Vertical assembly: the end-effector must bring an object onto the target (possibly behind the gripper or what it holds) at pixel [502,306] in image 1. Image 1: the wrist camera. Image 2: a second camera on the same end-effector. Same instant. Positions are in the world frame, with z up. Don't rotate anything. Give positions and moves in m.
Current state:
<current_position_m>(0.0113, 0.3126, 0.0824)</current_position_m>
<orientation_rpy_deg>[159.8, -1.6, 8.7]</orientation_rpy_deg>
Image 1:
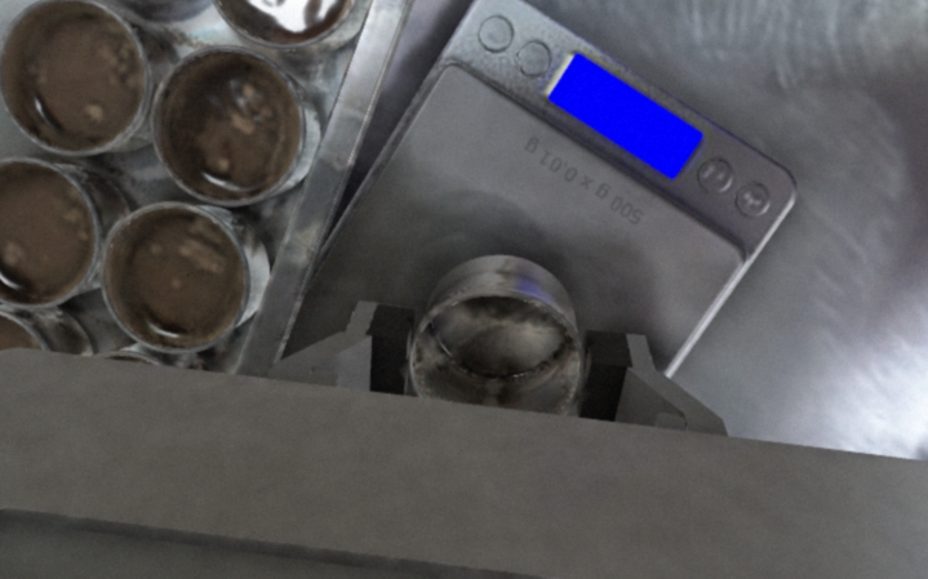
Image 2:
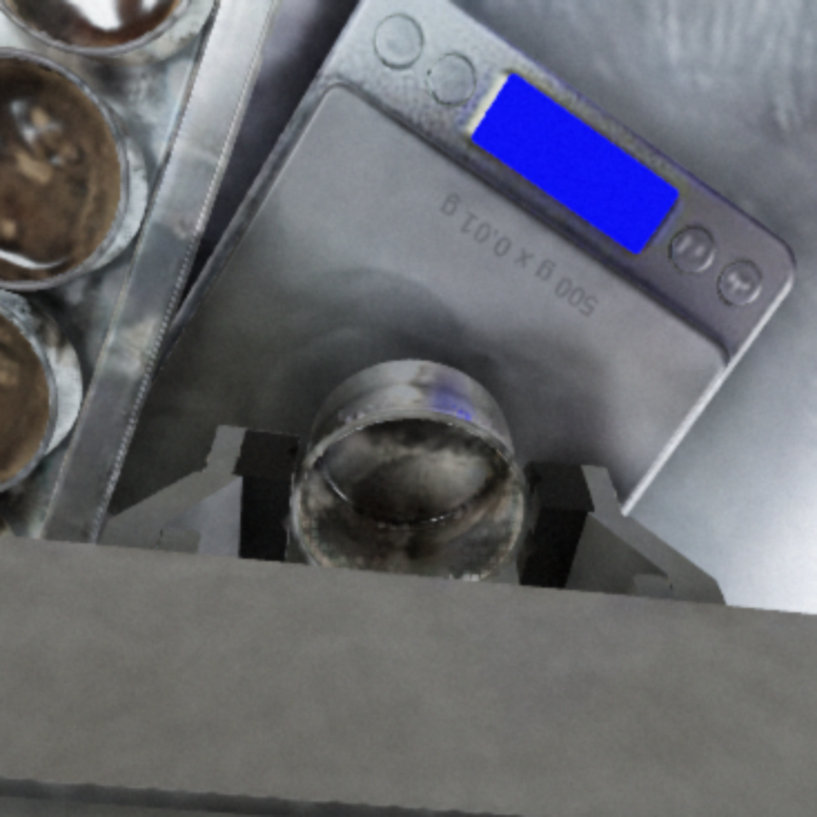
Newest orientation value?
[159.8, -1.6, 8.7]
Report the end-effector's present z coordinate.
0.0824 m
